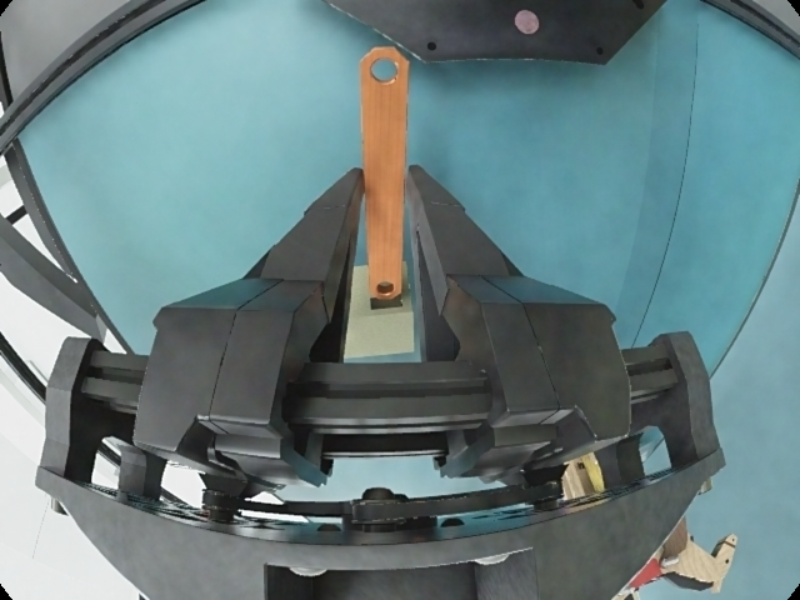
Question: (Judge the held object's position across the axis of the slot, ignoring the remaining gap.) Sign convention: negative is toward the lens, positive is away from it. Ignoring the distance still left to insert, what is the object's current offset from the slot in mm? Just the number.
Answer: 3

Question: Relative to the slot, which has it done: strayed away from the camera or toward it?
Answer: away

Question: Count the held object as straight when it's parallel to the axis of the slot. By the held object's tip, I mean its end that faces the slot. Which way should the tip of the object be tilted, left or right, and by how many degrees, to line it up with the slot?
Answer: Right, 5 degrees

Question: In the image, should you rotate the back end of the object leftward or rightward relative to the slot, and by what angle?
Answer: Leftward, 5°

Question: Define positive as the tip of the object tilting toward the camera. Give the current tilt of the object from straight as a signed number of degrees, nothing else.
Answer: 9

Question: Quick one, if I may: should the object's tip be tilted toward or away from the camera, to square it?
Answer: Away

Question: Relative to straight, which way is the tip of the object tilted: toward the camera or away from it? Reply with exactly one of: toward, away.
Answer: toward
